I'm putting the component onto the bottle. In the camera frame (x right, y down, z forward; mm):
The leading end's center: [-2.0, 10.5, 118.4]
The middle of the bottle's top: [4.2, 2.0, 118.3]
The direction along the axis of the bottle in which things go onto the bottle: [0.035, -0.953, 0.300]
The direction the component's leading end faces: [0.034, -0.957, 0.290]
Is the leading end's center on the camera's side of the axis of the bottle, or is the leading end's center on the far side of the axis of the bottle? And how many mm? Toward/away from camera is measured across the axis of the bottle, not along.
2.7 mm to the far side
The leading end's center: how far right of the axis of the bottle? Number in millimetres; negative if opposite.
-5.9
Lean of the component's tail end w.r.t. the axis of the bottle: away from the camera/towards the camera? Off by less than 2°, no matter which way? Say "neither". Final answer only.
neither
